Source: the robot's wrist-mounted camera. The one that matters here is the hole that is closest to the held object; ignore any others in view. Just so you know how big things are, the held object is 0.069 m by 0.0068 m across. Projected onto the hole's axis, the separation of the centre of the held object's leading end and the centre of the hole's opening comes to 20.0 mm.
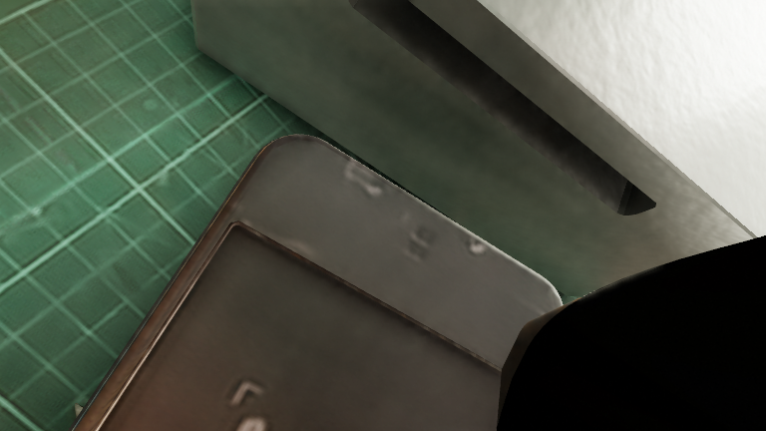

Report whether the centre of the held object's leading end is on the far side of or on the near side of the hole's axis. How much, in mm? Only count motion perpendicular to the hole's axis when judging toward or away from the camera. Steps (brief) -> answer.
Leading end at (437, 210), hole at (515, 112)
Gap along the axis ≈ 20.0 mm
Pushed straight in, it lands at (475, 131)
Its miss has a component of 32.0 px to the far side
Scale that way ≈ 3.06 px/mm
Offset = 32.0 / 3.06 = 10.5 mm
Answer: 10.5 mm to the far side

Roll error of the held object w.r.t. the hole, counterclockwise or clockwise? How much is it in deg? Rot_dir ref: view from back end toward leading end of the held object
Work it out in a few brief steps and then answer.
Across its leading end, its midline runs from (306, 128) to (553, 282)
Matched to the hole, that would run from (308, 123) to (544, 282)
So it's rolled about 5° counterclockwise
Answer: 5° counterclockwise

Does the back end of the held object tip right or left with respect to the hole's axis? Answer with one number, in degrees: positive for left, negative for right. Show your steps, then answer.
Leading end at (437, 210)
30 mm back along its center line: (367, 354)
If it were straight, that would be at (368, 354)
The difference has a component of 0.9 px left
At about 5.75 px/mm, that's 0.9 / 5.75 = 0.2 mm
Its back end leans asin(0.2 / 30) = 0° that way
Answer: 0
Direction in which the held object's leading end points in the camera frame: [0.45, -0.84, 0.30]
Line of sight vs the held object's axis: 69°
